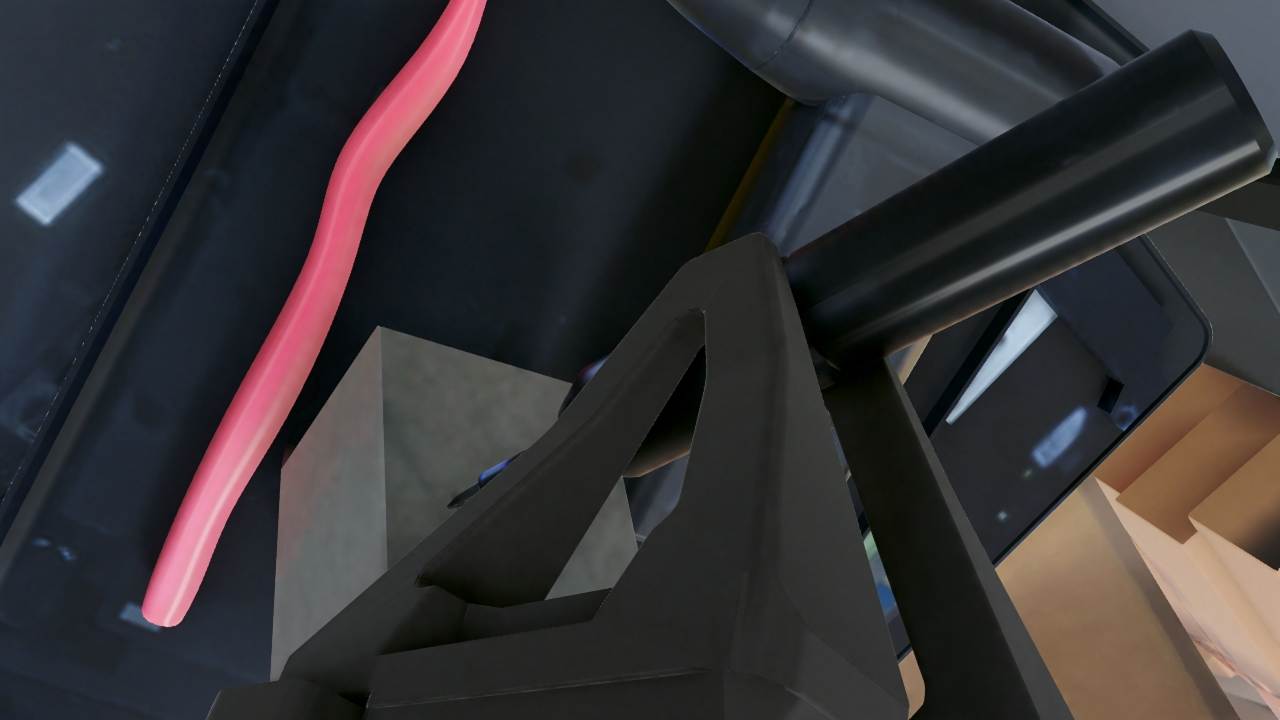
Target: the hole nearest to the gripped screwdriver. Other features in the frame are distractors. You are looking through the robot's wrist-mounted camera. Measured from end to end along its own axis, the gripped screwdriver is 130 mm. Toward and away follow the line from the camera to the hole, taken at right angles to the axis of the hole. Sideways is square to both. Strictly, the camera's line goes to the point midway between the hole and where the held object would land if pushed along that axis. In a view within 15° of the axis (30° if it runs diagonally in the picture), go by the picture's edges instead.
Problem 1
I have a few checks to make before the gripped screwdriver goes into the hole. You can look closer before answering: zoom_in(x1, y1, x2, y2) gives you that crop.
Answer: zoom_in(390, 450, 500, 560)
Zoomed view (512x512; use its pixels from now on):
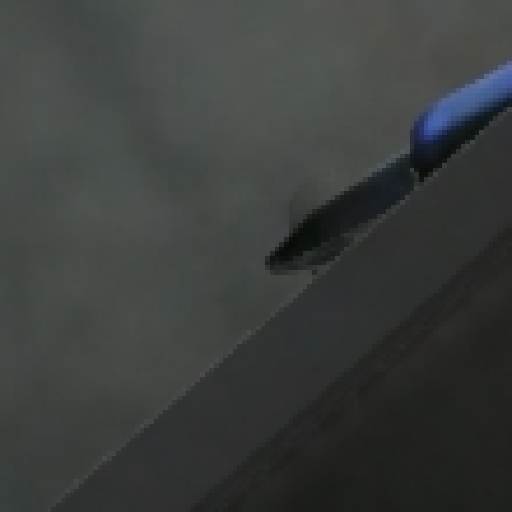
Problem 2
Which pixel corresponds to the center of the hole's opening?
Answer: (357, 236)
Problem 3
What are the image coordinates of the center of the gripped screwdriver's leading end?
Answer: (274, 265)
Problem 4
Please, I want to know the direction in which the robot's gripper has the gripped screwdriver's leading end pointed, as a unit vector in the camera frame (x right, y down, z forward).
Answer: [-0.76, 0.42, 0.49]
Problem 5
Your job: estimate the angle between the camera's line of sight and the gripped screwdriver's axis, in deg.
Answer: 47°
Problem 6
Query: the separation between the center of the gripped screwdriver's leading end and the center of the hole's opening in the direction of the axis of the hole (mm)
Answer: 1.5 mm
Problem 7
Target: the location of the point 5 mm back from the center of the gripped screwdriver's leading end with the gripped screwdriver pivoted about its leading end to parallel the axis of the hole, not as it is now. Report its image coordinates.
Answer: (338, 191)
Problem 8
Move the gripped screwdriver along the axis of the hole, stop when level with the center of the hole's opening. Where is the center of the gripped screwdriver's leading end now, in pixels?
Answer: (255, 286)
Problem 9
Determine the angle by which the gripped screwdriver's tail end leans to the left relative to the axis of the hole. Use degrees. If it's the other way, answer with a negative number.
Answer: -16
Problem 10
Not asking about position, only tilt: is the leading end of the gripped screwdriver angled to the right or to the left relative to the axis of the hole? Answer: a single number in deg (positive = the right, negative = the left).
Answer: -16
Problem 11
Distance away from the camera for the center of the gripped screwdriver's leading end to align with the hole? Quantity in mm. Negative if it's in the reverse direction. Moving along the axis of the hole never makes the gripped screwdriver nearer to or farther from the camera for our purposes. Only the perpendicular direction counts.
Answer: +5.3
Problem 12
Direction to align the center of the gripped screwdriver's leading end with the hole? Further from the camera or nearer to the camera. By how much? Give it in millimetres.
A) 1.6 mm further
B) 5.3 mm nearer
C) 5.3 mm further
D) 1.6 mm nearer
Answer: C
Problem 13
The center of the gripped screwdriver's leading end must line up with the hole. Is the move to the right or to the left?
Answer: right
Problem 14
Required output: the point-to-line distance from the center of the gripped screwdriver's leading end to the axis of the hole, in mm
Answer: 5.6 mm
